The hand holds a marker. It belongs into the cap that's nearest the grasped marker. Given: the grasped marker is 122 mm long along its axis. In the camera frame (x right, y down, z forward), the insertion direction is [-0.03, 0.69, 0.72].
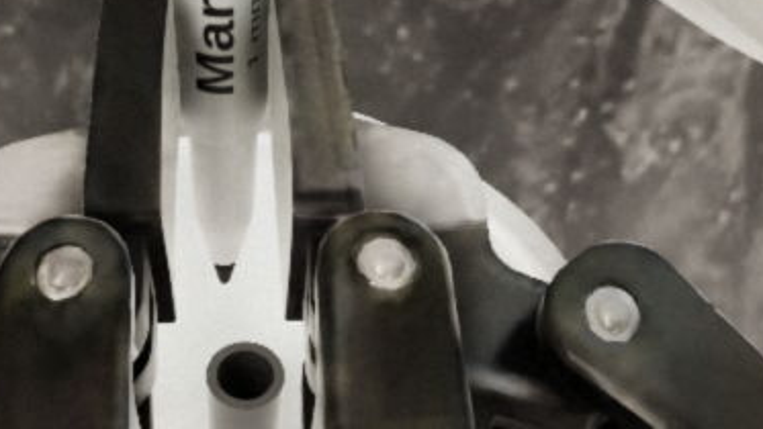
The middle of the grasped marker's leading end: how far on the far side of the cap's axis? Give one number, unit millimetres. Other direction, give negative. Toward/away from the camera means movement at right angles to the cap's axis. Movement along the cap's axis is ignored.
-2.1
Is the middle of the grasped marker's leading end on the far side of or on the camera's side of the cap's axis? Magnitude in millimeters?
Camera's side, 2.1 mm
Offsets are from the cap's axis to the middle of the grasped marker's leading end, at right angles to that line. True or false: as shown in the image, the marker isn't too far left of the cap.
False
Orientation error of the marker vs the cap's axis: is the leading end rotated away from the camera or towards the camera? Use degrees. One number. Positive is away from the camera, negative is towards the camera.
1.1
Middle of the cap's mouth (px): (245, 375)
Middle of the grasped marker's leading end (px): (224, 281)
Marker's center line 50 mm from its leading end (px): (221, 23)
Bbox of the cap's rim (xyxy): [216, 350, 274, 400]
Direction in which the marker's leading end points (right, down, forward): [-0.02, 0.68, 0.74]
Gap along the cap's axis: 28.3 mm
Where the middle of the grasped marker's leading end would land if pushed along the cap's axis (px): (224, 386)
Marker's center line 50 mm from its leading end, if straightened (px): (225, 18)
